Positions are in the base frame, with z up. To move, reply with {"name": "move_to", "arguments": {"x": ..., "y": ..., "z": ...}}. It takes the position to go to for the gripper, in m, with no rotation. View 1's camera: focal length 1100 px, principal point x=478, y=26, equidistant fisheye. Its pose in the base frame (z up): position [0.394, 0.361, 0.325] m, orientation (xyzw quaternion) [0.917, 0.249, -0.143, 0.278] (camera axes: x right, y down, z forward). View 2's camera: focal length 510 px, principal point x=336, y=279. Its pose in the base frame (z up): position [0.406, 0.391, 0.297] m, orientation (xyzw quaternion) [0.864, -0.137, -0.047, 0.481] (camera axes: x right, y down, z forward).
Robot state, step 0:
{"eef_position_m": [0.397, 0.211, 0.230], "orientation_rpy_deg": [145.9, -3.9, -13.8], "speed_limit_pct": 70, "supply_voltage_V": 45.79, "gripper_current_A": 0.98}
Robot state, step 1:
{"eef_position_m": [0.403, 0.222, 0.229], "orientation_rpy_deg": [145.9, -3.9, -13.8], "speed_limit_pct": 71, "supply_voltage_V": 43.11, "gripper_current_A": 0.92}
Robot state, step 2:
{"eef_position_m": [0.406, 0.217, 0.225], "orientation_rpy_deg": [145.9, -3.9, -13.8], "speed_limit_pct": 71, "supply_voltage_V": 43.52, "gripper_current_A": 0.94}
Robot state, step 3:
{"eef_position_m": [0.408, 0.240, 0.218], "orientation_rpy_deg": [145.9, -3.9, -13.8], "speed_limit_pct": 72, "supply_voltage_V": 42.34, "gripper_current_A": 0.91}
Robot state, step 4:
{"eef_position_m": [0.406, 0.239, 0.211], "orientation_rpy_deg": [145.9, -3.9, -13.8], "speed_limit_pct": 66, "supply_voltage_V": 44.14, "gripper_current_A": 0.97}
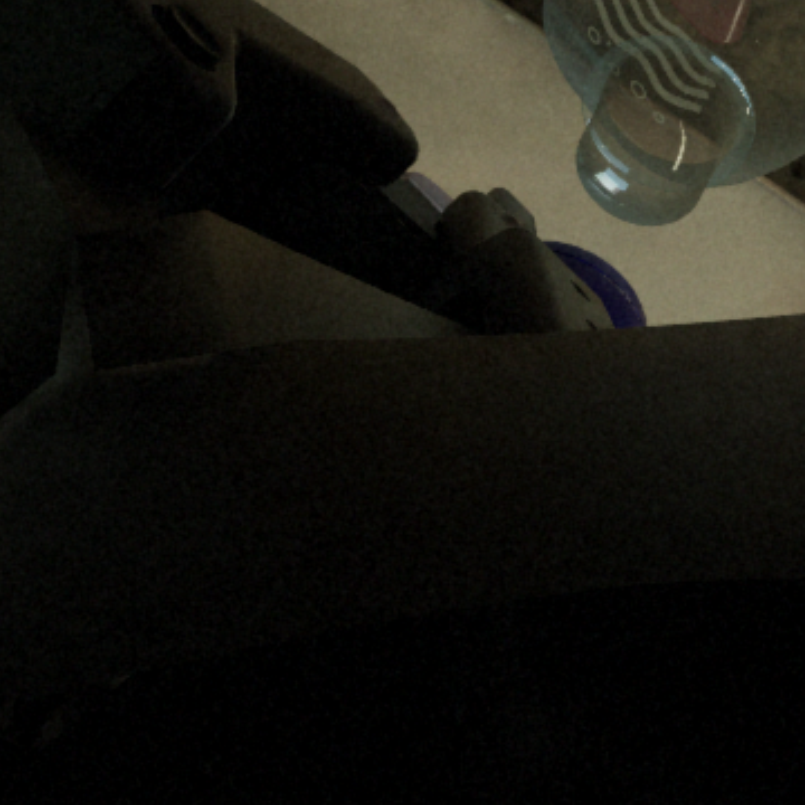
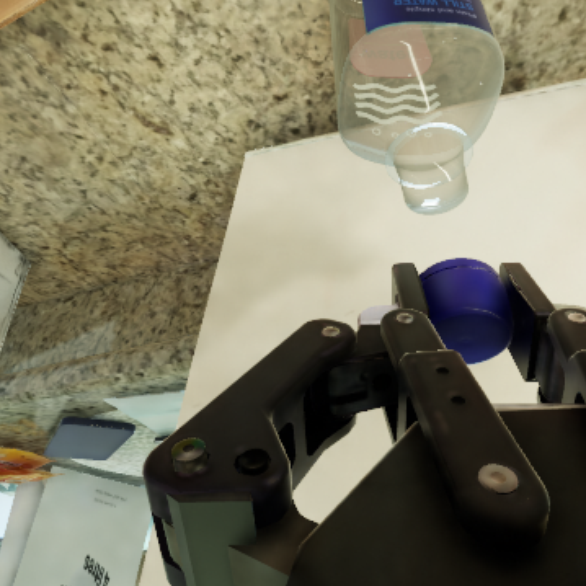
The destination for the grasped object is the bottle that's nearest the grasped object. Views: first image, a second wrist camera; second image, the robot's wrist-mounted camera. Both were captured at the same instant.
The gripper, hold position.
{"name": "move_to", "arguments": {"x": 0.406, "y": 0.239, "z": 0.211}}
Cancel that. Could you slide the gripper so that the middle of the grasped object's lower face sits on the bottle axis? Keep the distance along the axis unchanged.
{"name": "move_to", "arguments": {"x": 0.406, "y": 0.243, "z": 0.211}}
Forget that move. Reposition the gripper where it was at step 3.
{"name": "move_to", "arguments": {"x": 0.408, "y": 0.240, "z": 0.218}}
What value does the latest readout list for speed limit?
66%
